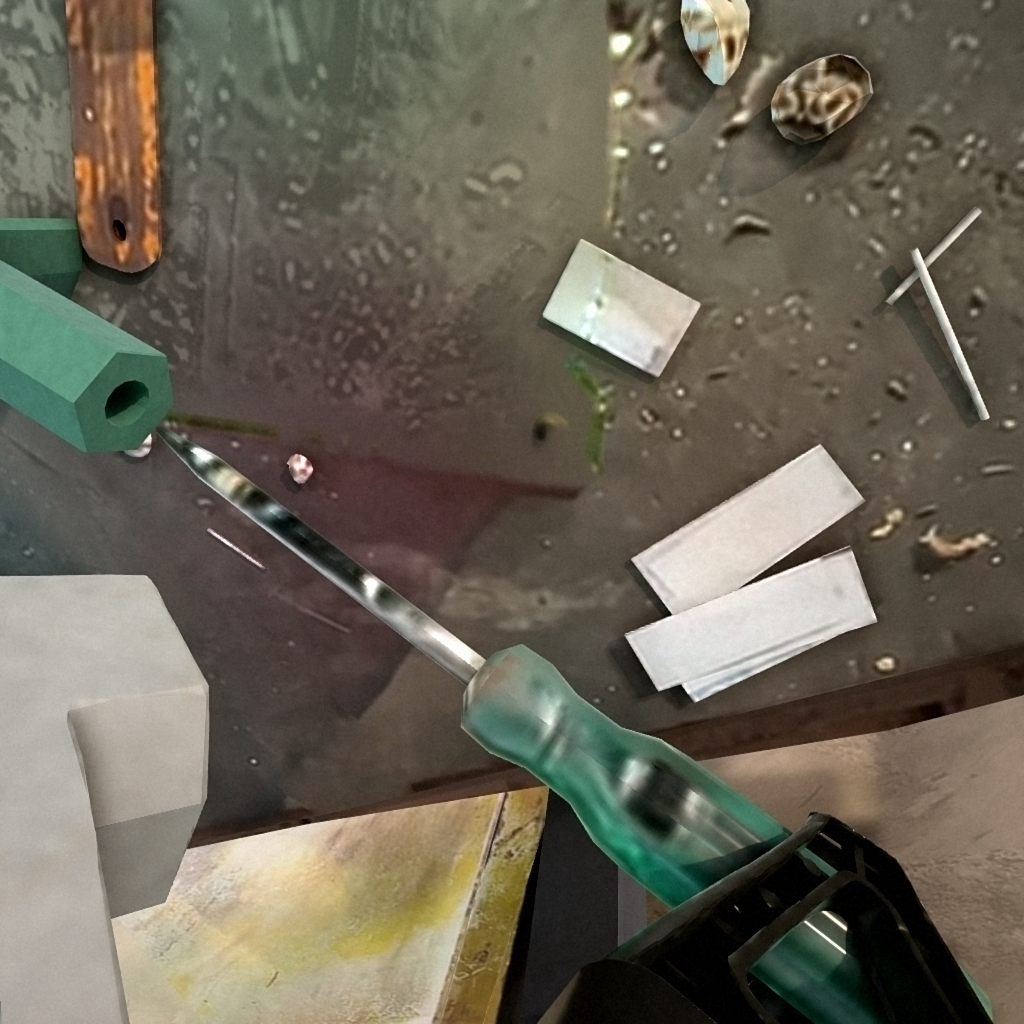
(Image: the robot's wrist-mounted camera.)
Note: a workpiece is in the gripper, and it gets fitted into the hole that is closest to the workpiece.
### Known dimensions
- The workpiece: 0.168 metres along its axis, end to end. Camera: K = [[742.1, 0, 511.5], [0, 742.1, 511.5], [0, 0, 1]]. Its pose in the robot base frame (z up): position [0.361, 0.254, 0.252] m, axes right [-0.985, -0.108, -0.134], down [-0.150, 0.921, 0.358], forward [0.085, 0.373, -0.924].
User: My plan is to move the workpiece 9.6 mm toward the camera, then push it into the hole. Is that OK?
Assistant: Not yet. Tilt the workpiece's tail end 5° up in the image, pivoting on its leading end. Then make that move, and push it straight in.

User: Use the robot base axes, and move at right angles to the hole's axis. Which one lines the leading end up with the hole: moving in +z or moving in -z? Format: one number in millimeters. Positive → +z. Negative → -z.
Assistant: +7.3

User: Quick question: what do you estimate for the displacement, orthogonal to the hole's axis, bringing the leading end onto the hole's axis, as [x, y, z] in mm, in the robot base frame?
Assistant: [0.4, -6.3, 7.3]

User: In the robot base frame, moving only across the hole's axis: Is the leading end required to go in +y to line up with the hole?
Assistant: No

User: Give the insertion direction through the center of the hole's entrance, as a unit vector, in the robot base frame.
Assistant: [0.93, -0.26, -0.28]
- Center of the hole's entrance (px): [127, 403]
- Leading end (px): [159, 429]
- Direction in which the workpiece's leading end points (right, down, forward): [-0.80, -0.55, 0.26]
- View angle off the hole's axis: 49°
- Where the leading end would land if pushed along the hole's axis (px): [155, 426]
